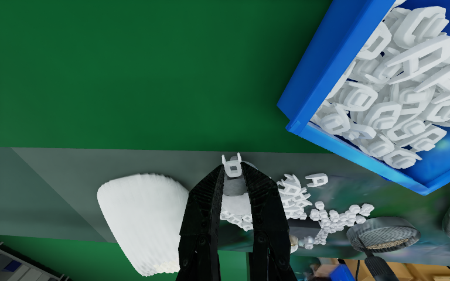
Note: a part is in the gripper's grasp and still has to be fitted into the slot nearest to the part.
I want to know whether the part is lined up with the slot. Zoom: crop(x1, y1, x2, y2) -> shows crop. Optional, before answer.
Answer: crop(200, 110, 300, 210)
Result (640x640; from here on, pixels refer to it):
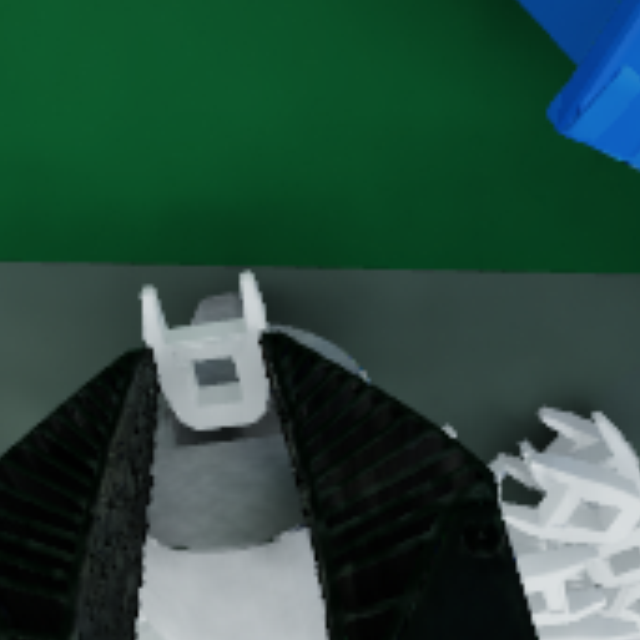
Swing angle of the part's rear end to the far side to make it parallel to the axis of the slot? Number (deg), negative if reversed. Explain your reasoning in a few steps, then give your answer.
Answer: If it were straight, the part would be seen about 45° from end-on
It's seen about 54° from end-on
Its rear end leans 54 - 45 = 9° to the far side, so its leading end points to the near side
Final answer: -9
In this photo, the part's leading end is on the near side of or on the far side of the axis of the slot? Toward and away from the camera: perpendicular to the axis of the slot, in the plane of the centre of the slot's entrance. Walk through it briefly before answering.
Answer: Leading end at (225, 417), slot at (226, 420)
Gap along the axis ≈ 2.3 mm
Pushed straight in, it lands at (227, 426)
Its miss has a component of 5.7 px to the near side
Scale that way ≈ 3.67 px/mm
Offset = 5.7 / 3.67 = 1.6 mm
Final answer: Near side
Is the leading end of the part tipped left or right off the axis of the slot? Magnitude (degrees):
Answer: 2 degrees left
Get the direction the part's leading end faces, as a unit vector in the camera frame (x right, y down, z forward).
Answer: [0.21, 0.91, 0.36]
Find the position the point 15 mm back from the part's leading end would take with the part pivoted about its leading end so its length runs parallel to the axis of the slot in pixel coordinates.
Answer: (210, 362)
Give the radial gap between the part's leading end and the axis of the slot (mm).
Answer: 1.6
